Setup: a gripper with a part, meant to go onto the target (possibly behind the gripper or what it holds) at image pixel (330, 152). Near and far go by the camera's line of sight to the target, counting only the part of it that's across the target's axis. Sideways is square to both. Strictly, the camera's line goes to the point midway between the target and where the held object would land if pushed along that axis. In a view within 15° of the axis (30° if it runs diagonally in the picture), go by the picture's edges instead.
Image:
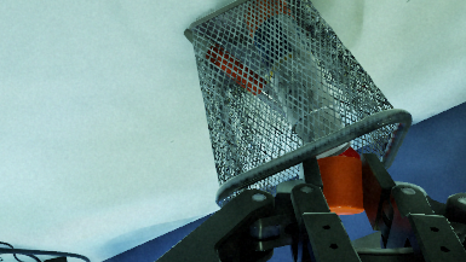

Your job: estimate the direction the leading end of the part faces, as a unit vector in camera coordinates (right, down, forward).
[0.02, -0.98, 0.21]

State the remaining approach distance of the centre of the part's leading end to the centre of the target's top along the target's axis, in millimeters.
6.2 mm

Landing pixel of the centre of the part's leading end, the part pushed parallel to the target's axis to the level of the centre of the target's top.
[330, 153]
